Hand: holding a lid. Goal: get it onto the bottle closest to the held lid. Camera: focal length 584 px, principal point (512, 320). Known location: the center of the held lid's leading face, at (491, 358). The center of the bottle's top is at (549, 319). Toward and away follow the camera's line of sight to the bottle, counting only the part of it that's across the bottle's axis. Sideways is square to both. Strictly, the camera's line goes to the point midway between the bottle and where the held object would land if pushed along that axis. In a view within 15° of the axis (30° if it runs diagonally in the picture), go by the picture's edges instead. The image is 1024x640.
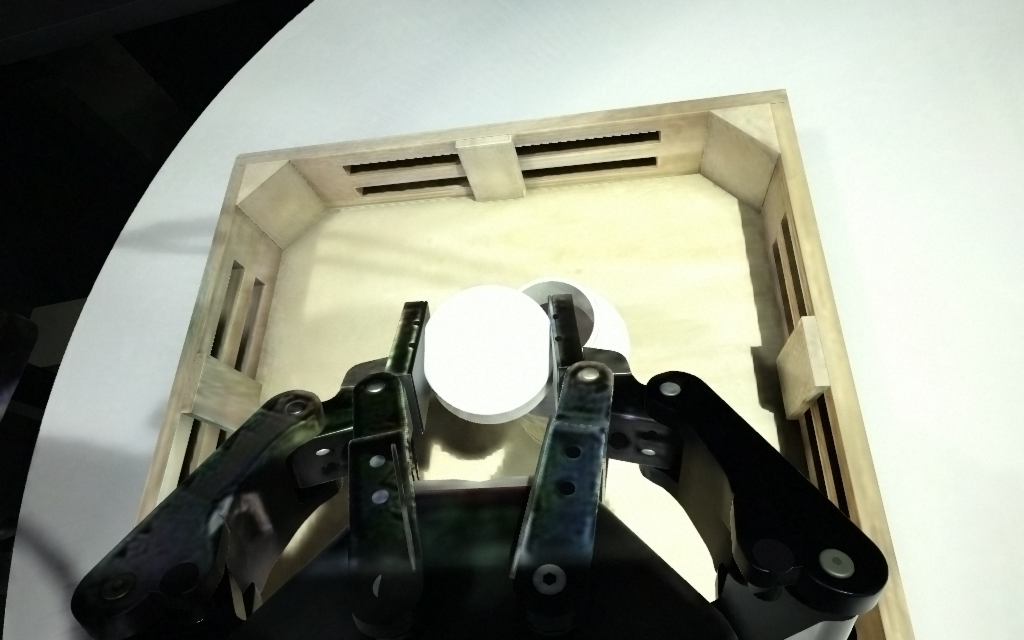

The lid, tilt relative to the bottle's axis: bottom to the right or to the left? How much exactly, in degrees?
6° left
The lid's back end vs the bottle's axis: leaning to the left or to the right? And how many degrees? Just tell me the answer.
6° right
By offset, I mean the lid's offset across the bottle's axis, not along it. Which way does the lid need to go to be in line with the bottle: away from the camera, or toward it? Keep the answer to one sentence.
It needs to go away from the camera.
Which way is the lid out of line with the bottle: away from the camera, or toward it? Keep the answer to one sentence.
It is out of line toward the camera.
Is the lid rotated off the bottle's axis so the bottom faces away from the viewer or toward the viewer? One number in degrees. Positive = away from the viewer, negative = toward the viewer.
6
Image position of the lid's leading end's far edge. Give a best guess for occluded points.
(468, 303)
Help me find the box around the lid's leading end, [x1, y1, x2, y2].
[425, 299, 556, 423]
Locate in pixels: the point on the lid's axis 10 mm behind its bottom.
(488, 348)
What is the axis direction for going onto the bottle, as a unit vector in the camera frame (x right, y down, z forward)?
[0.19, 0.41, 0.89]
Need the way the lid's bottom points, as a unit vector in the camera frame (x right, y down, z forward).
[0.05, 0.37, 0.93]
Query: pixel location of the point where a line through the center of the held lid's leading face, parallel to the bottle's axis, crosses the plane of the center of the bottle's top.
(505, 382)
